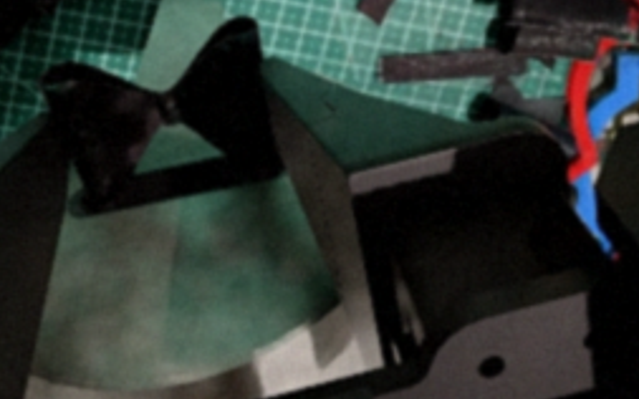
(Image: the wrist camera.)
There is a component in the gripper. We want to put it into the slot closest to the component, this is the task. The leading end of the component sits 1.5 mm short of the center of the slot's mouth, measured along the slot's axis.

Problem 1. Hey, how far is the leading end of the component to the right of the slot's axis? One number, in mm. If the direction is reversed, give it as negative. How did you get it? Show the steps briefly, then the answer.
Leading end at (183, 175), slot at (184, 180)
Gap along the axis ≈ 1.5 mm
Pushed straight in, it lands at (184, 180)
Its miss has a component of 0.2 px left
Scale that way ≈ 4.45 px/mm
Offset = 0.2 / 4.45 = 0.0 mm
Answer: 0.0
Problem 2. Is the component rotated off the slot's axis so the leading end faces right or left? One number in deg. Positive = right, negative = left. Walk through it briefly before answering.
Leading end at (183, 175)
30 mm back along its center line: (152, 64)
If it were straight, that would be at (154, 58)
The difference has a component of 2.4 px left
At about 4.67 px/mm, that's 2.4 / 4.67 = 0.5 mm
Its back end leans asin(0.5 / 30) = 1° that way, so its leading end points right
Answer: 1
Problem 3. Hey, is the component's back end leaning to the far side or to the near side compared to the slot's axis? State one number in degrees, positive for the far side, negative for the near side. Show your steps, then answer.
If it were straight, the component would be seen about 55° from end-on
It's seen about 50° from end-on
Its back end leans 55 - 50 = 5° to the near side, so its leading end points to the far side
Answer: -5
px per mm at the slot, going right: 4.5
